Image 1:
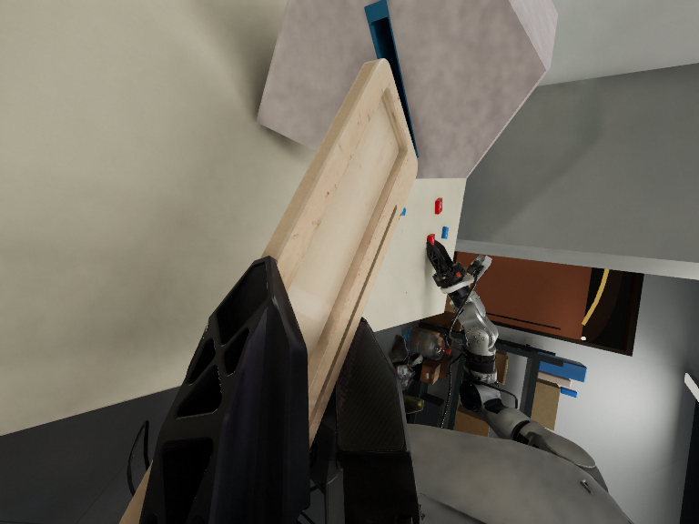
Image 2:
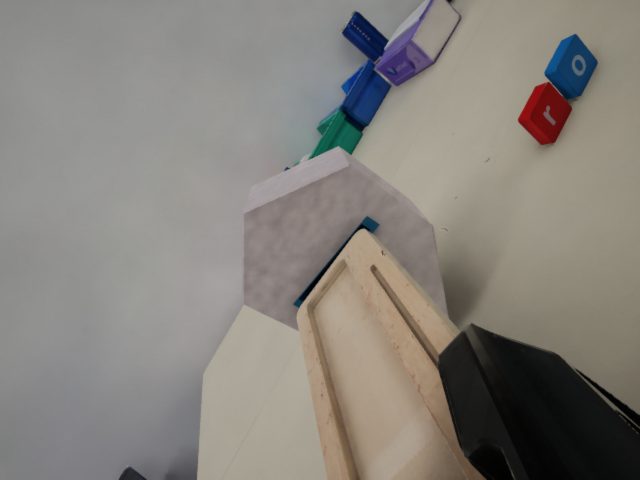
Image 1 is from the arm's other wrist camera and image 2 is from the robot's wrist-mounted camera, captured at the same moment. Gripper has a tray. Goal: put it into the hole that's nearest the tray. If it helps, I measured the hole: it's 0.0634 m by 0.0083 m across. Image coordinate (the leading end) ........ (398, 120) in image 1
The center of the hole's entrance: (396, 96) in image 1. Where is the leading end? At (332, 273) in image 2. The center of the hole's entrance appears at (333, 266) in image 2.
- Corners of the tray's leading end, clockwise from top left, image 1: (370, 60), (388, 56), (418, 163), (405, 163)
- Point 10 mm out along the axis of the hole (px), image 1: (390, 108)
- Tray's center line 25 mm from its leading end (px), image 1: (380, 161)
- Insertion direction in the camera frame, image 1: [0.38, -0.84, 0.40]
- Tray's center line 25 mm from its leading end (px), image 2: (343, 298)
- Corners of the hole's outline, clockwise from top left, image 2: (361, 223), (372, 231), (309, 304), (298, 299)
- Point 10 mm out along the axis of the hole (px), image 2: (335, 276)
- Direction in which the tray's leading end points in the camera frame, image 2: [-0.18, -0.40, 0.90]
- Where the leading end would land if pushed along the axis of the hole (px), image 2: (329, 258)
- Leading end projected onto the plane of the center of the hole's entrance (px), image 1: (408, 101)

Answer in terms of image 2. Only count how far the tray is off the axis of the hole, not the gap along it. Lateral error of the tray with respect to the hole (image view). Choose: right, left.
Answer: Left

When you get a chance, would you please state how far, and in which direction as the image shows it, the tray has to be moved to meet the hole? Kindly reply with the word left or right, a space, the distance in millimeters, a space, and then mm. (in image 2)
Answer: right 1.5 mm

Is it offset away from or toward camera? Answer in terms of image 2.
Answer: Toward

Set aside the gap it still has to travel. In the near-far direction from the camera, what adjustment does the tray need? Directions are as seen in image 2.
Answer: Move it farther from the camera.

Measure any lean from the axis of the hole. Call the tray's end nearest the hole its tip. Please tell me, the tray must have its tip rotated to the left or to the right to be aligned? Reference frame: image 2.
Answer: To the right.

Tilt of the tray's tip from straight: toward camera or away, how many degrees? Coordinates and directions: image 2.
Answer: Away, 2.5°

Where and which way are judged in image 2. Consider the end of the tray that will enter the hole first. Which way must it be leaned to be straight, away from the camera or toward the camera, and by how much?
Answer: Toward the camera, 2.5°
